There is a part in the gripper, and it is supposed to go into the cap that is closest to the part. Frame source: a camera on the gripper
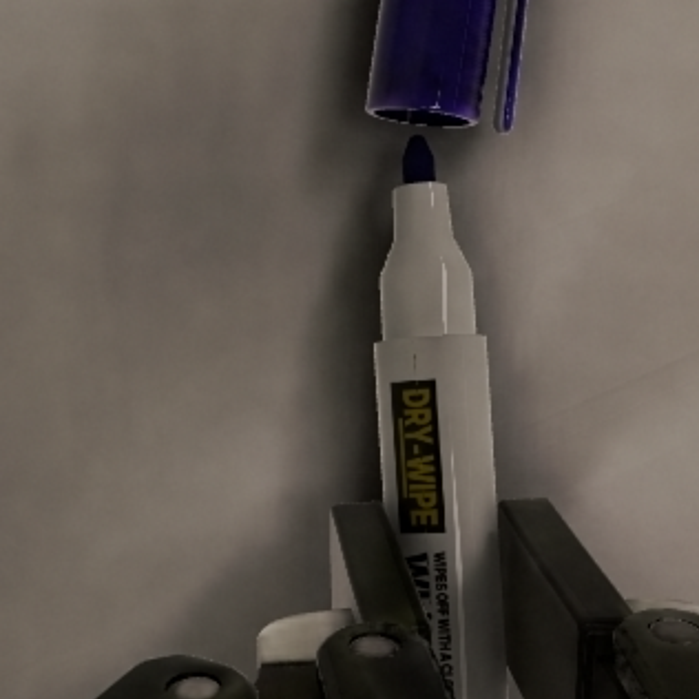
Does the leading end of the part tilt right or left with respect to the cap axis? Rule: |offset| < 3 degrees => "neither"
Left

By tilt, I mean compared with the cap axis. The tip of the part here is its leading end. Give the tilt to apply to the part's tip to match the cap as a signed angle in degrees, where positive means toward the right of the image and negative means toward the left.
+12°

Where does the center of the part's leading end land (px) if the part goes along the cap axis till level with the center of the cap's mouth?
[418, 117]

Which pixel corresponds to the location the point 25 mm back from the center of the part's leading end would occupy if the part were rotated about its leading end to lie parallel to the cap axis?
[390, 314]

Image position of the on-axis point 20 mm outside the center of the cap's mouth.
[400, 262]

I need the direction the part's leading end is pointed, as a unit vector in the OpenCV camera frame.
[-0.05, -1.00, 0.05]

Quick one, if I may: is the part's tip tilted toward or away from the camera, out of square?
Away

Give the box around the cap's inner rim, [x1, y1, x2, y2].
[373, 108, 470, 126]

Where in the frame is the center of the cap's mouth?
[421, 117]
